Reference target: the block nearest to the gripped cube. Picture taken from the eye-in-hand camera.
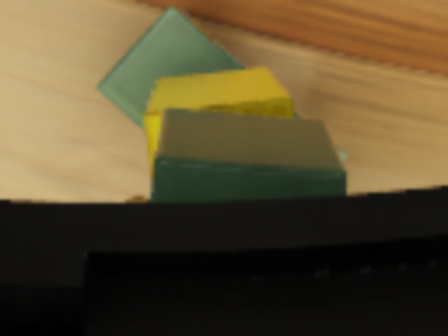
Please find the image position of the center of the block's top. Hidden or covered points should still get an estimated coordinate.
[226, 177]

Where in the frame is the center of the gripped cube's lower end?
[237, 186]

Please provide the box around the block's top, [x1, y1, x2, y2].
[142, 96, 308, 253]

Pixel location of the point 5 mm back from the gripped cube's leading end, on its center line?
[238, 196]

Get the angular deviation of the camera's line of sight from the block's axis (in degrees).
13 degrees

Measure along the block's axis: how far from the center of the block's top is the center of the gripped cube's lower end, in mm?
Can't tell exactly when looking along the axis: probably 0 to 18 mm. A side view would help.

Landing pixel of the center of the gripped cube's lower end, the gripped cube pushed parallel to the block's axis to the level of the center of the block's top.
[235, 176]

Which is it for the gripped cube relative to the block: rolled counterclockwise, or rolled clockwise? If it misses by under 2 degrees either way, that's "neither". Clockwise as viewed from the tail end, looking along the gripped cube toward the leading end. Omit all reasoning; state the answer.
Clockwise

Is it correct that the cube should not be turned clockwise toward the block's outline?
Yes

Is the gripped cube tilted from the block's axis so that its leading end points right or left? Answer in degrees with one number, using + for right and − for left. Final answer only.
1

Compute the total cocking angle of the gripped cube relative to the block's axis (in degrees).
8 degrees
